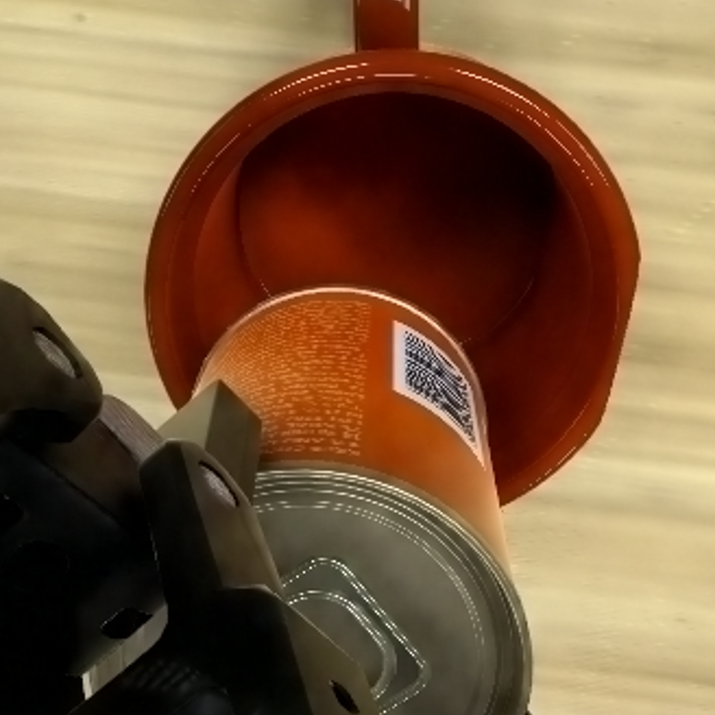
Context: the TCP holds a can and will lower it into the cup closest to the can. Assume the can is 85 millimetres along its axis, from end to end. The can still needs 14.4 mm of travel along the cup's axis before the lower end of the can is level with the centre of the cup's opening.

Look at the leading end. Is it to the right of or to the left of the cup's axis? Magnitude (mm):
Left, 7.5 mm

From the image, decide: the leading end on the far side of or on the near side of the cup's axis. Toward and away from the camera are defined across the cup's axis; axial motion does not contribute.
Far side

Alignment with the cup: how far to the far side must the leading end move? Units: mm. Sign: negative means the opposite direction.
-17.6

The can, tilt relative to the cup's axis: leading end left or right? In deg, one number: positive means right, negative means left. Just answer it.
-0.3

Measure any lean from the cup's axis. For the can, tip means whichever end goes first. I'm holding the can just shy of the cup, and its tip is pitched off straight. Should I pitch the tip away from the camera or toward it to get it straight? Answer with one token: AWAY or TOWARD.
TOWARD

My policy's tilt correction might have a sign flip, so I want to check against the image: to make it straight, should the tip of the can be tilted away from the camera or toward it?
The tip should be tilted toward the camera.

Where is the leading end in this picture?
[337, 428]

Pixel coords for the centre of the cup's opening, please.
[389, 314]

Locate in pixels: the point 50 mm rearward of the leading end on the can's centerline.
[322, 547]

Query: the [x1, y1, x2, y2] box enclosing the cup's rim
[166, 80, 618, 514]

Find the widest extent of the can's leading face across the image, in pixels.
296 px

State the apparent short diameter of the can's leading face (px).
276 px

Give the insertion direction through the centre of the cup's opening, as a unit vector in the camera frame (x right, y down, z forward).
[0.08, -0.44, 0.90]

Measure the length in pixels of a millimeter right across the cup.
5.4

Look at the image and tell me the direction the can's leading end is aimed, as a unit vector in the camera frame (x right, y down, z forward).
[0.07, -0.39, 0.92]

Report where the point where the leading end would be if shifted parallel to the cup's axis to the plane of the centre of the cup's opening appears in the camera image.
[341, 398]
